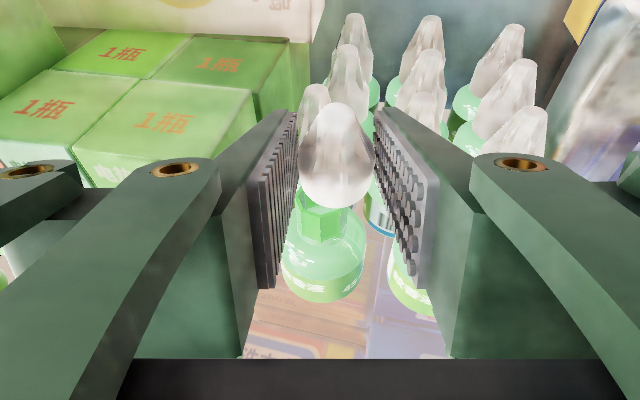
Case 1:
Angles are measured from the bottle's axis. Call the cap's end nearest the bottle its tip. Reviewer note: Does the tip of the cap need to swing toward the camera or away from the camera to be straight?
The tip needs to swing 23° toward the camera.
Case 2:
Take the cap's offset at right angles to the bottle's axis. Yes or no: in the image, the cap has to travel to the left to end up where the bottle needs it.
Yes
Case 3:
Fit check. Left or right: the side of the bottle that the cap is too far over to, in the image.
Right
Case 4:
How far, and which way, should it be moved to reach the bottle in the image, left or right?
5.4 mm left
